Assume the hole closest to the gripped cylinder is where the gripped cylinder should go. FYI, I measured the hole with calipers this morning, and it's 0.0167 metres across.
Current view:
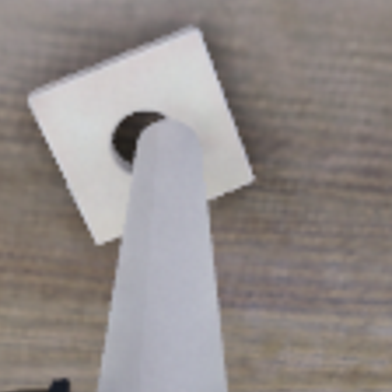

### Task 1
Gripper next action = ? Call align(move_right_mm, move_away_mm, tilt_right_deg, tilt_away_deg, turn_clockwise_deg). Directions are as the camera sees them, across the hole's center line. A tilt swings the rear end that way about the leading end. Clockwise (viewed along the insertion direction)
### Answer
align(-5.1, 2.1, 7, -2, 0)
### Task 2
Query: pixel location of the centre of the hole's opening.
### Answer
(145, 144)
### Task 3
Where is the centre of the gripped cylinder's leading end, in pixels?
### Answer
(169, 150)
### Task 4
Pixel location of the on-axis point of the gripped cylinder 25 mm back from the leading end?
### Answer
(166, 194)
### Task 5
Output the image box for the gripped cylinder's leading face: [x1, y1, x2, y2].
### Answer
[136, 119, 201, 179]
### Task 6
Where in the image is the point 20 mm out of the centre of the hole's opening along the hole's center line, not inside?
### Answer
(150, 168)
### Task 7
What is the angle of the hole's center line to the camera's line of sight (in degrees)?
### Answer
16
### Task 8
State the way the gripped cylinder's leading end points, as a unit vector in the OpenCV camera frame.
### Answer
[0.01, -0.39, 0.92]
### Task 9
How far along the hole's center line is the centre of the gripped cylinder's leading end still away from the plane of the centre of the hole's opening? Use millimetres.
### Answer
Can't tell exactly from this far: about 15 to 33 mm. A closer look would settle it.
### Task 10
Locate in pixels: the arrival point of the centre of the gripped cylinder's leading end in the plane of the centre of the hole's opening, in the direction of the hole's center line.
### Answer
(162, 131)
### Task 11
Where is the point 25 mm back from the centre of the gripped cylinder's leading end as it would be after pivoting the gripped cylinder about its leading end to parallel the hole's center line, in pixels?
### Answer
(181, 185)
